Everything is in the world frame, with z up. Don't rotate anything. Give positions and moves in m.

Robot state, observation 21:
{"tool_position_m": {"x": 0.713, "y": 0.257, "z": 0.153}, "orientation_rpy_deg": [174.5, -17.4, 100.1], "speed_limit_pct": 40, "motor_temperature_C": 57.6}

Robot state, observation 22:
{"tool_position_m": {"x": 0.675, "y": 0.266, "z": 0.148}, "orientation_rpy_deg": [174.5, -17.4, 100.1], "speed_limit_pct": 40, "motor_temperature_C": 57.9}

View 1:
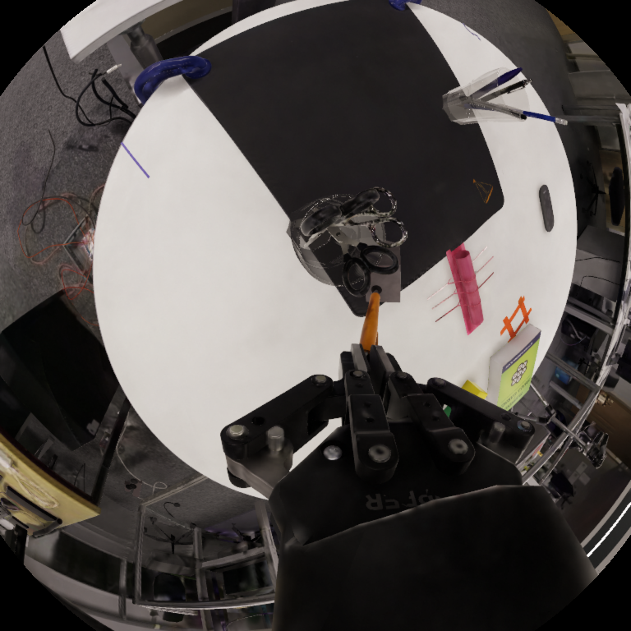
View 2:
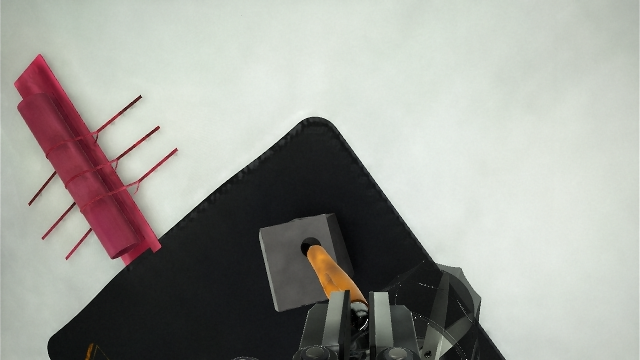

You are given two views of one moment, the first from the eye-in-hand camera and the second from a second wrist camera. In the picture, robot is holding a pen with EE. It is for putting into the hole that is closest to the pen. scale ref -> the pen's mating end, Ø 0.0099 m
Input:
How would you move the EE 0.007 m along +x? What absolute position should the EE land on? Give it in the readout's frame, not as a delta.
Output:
{"x": 0.682, "y": 0.266, "z": 0.148}
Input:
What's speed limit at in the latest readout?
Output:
40%
